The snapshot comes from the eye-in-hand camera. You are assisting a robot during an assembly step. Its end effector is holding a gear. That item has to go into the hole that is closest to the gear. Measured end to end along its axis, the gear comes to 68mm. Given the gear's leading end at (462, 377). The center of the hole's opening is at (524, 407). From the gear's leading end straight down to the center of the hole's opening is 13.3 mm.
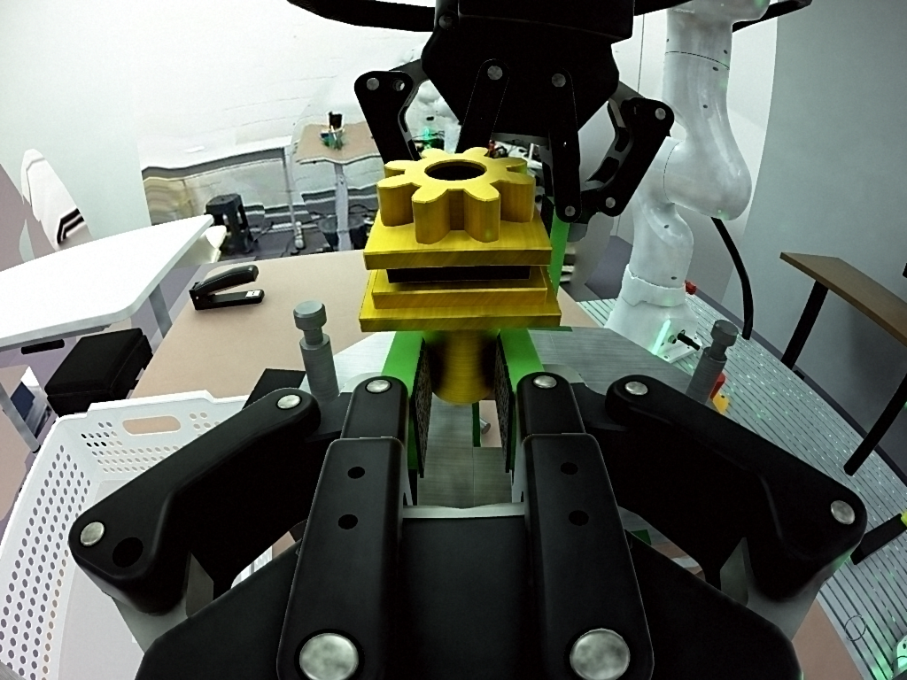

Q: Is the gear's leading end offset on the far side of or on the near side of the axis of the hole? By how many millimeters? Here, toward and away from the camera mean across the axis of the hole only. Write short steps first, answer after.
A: Lower end at (462, 377), hole at (524, 407)
Gap along the axis ≈ 13.3 mm
Pushed straight in, it lands at (460, 407)
Its miss has a component of 8.3 px to the near side
Scale that way ≈ 1.98 px/mm
Offset = 8.3 / 1.98 = 4.2 mm
So: Near side, 4.2 mm

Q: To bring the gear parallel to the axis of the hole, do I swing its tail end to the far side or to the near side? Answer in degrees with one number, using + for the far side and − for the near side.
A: +12

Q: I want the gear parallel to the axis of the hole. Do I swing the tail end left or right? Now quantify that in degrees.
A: Right, 2°

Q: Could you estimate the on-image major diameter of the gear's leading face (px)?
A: 68 px

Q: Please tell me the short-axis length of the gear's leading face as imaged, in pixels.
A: 53 px

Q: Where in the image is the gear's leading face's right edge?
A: (496, 380)

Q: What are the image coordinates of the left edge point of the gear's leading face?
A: (428, 373)

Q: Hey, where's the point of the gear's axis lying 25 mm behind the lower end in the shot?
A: (460, 319)

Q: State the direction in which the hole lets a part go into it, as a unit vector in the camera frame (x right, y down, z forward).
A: [-0.03, 0.83, 0.55]

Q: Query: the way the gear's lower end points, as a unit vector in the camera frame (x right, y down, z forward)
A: [0.04, 0.70, 0.71]

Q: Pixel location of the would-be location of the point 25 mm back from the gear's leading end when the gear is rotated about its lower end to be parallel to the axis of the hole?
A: (466, 308)

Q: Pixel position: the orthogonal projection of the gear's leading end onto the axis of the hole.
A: (530, 377)
